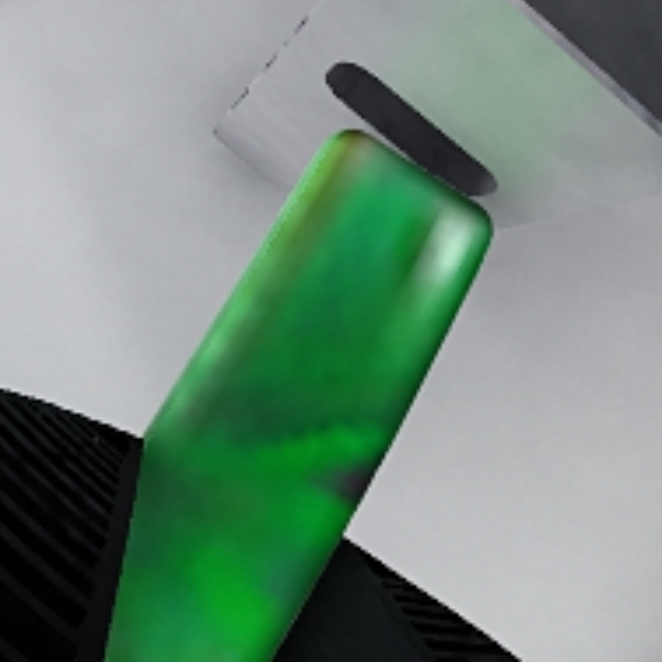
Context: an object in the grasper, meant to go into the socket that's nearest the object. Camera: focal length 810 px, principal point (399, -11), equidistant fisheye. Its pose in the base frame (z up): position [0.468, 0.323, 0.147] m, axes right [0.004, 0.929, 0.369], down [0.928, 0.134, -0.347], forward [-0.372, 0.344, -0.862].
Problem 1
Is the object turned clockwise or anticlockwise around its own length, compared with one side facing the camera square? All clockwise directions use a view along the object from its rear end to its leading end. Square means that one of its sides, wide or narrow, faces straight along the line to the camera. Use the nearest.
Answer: Clockwise

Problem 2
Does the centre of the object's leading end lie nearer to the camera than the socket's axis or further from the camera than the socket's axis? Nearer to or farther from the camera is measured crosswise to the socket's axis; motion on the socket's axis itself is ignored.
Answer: Further

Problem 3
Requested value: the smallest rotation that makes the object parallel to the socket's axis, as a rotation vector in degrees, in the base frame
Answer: [2, 3, -4]

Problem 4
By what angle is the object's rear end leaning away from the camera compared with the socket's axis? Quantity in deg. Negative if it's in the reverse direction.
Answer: -3

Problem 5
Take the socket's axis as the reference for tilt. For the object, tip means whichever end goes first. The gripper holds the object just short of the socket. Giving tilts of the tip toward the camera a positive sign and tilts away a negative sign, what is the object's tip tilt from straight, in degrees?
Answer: -3°

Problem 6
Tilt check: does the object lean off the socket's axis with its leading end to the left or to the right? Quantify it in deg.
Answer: Left, 5°

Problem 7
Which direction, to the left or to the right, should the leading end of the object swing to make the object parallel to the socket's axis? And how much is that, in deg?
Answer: Right, 5°

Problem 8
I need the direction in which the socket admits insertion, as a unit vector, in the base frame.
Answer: [-0.81, 0.58, 0.00]

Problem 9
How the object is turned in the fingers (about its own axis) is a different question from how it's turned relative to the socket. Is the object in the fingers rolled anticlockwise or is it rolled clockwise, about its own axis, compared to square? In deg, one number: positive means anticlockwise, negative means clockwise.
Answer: 7

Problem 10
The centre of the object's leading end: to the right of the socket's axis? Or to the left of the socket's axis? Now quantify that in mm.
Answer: Right, 3.4 mm

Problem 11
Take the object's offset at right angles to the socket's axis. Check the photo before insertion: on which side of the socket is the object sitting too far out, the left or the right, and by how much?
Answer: The right, 3.4 mm

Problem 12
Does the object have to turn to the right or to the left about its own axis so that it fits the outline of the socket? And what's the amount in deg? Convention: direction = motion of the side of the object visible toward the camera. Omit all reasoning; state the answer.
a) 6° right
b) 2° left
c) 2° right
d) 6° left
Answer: a

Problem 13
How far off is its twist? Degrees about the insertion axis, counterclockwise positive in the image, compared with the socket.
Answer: +6

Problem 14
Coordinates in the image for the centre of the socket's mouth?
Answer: (410, 133)

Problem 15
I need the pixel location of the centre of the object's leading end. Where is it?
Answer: (416, 174)

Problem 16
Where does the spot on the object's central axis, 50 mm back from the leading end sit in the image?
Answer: (197, 547)

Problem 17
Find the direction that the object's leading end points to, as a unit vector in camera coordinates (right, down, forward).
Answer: [0.45, -0.69, 0.56]

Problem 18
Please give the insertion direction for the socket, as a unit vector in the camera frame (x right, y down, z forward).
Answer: [0.54, -0.68, 0.50]

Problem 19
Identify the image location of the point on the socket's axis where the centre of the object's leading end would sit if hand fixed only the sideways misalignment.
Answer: (399, 147)

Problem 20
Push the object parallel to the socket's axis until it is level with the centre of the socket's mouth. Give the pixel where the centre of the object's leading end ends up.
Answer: (426, 160)
